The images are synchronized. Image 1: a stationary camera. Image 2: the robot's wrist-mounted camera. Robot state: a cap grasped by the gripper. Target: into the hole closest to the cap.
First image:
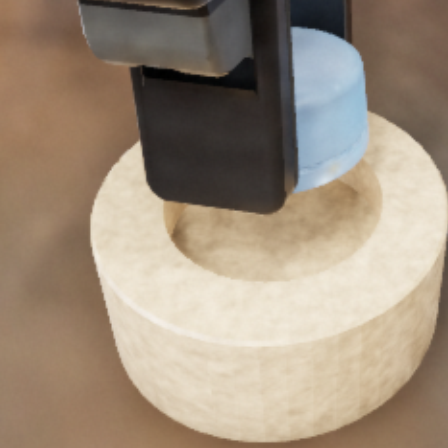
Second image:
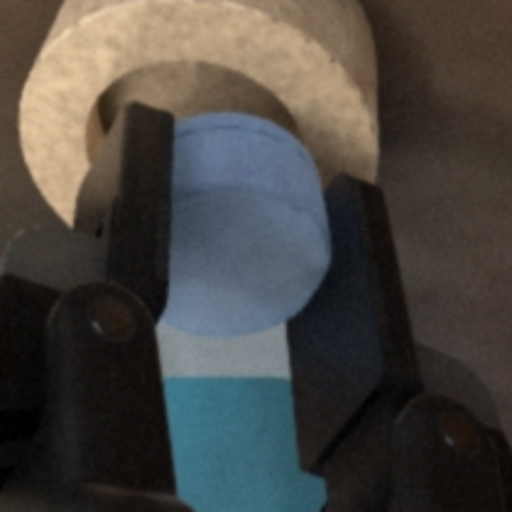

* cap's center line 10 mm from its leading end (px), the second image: x=224, y=236
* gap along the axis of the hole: 7.2 mm
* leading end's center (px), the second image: x=220, y=191
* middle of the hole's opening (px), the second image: x=193, y=152
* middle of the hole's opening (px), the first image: x=274, y=198
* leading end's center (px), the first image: x=276, y=145
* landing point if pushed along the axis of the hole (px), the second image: x=226, y=161

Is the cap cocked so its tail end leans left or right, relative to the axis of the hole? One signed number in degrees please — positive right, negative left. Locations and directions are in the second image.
9

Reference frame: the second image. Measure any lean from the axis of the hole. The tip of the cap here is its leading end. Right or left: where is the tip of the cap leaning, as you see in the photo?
left

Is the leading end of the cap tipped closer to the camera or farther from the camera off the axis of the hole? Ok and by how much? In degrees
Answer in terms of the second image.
4 degrees farther
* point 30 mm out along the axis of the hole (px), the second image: x=162, y=296
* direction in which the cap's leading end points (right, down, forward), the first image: [0.01, 0.87, 0.49]
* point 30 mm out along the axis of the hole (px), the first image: x=266, y=52
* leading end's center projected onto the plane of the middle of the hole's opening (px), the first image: x=278, y=176

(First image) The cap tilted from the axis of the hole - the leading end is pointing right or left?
right

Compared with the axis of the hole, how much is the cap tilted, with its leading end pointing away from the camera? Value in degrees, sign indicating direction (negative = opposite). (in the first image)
-10

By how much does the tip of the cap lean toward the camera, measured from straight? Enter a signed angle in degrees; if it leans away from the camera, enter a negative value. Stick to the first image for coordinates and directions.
10°
